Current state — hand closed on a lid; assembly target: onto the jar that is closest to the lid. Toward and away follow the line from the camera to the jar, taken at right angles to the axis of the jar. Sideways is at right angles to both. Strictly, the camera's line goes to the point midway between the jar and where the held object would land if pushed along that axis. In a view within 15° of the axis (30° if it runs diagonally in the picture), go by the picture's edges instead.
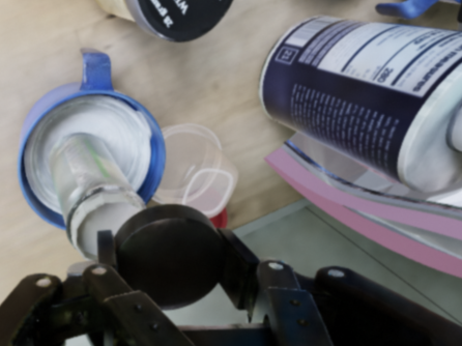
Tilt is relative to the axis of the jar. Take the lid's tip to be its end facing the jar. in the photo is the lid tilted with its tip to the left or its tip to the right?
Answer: right

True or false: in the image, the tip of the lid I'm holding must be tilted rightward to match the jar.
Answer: False

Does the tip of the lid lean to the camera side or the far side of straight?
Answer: It leans to the far side, by 8°.

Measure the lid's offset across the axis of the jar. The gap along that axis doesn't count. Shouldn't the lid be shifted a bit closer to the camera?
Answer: No

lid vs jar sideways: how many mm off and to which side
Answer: 18.4 mm, right

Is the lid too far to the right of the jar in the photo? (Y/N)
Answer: Y
